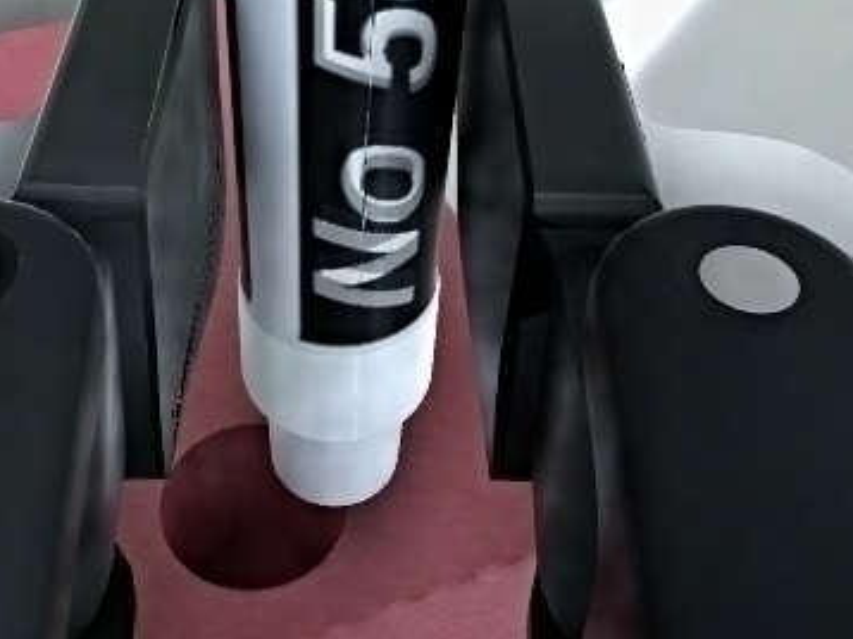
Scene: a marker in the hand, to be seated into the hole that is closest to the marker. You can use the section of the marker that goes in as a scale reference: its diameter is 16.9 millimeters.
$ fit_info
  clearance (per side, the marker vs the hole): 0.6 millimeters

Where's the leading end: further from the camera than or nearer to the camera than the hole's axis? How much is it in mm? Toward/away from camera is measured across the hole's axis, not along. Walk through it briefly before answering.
Leading end at [334, 449], hole at [254, 501]
Gap along the axis ≈ 5.3 mm
Pushed straight in, it lands at [334, 484]
Its miss has a component of 14.2 px further from the camera
Scale that way ≈ 9.1 px/mm
Offset = 14.2 / 9.1 = 1.6 mm
=> 1.6 mm further

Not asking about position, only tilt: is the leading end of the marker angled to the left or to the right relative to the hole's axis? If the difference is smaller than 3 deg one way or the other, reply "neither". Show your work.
Leading end at [334, 449]
30 mm back along its center line: [340, 218]
If it were straight, that would be at [336, 216]
The difference has a component of 4.5 px to the right
At about 12.36 px/mm, that's 4.5 / 12.36 = 0.4 mm
Its tail end leans asin(0.4 / 30) = 1° that way, so its leading end points to the left
=> neither
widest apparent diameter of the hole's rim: 189 px
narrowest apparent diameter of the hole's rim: 165 px
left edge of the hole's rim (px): [159, 505]
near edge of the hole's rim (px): [253, 590]
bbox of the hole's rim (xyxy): [159, 423, 348, 590]
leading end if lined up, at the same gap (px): [252, 467]
